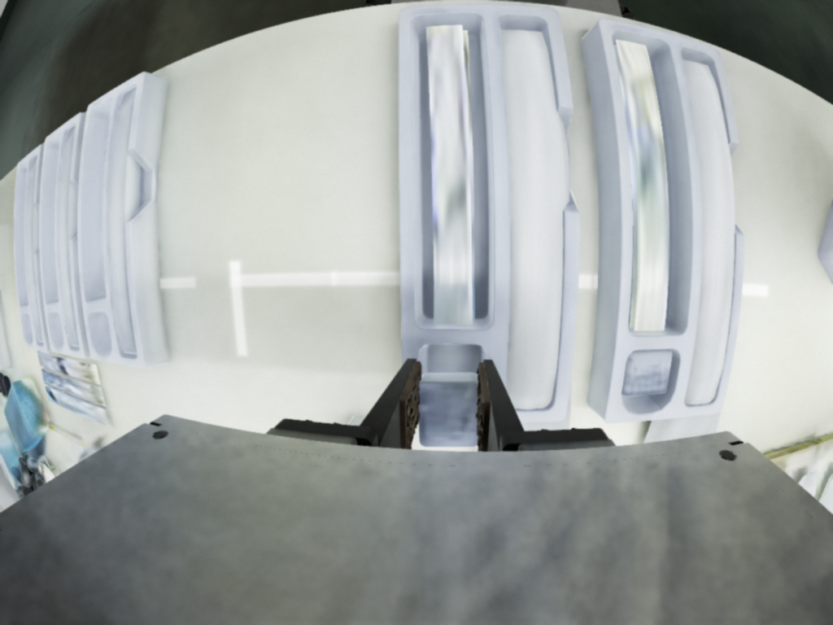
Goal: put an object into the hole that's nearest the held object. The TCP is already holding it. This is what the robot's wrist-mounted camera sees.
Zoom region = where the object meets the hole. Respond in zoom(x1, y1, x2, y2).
zoom(390, 300, 550, 460)
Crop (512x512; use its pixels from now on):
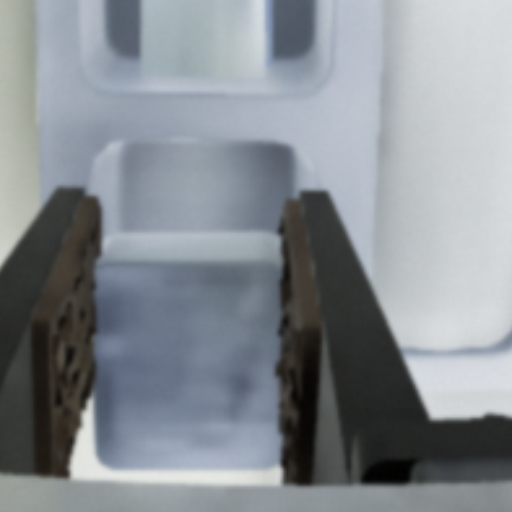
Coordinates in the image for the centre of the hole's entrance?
(201, 246)
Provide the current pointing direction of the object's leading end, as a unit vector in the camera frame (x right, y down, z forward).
[0.13, -0.10, 0.99]
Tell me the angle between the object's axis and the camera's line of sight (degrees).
20
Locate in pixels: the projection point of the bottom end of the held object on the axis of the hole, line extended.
(196, 288)
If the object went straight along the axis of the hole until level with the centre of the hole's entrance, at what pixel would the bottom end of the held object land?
(198, 285)
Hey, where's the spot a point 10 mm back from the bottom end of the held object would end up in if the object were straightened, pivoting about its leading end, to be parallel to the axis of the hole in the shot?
(190, 358)
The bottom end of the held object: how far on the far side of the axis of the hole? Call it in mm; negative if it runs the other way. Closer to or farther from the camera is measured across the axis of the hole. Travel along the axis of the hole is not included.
6.9
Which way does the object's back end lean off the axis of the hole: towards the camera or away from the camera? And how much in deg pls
4° towards
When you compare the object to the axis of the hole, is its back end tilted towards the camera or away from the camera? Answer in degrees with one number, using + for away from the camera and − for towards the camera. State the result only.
-4
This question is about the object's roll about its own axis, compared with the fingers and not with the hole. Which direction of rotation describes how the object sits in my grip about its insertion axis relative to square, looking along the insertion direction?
Counterclockwise
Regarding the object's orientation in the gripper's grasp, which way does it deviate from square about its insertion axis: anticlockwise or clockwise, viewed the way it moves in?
Anticlockwise
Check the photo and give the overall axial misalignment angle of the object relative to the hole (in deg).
4
